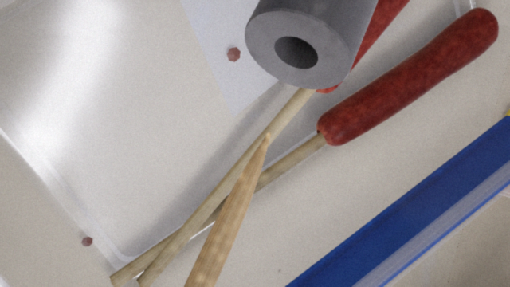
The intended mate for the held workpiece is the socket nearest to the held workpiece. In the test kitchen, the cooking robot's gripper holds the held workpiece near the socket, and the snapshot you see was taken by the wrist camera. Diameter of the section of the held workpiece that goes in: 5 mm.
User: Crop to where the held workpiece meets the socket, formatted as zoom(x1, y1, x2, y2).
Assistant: zoom(140, 7, 420, 287)
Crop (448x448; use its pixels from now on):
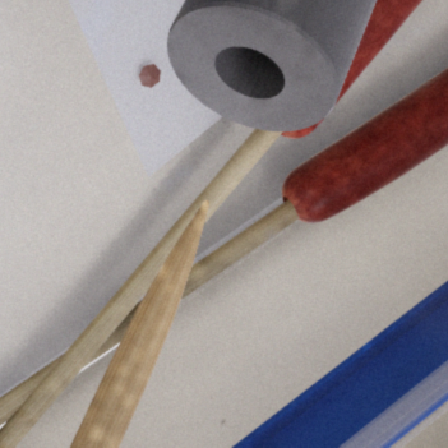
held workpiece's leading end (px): (209, 198)
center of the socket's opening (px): (249, 73)
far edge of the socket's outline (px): (240, 93)
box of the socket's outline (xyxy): [214, 46, 284, 98]
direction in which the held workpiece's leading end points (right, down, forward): [0.38, -0.80, 0.46]
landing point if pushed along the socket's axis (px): (254, 98)
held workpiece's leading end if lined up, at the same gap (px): (201, 175)
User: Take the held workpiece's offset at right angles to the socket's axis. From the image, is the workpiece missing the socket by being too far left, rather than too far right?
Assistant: No
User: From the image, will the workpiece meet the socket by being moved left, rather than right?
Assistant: Yes
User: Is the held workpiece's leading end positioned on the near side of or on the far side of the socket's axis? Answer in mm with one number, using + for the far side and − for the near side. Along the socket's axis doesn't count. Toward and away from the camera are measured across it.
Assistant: 4.6
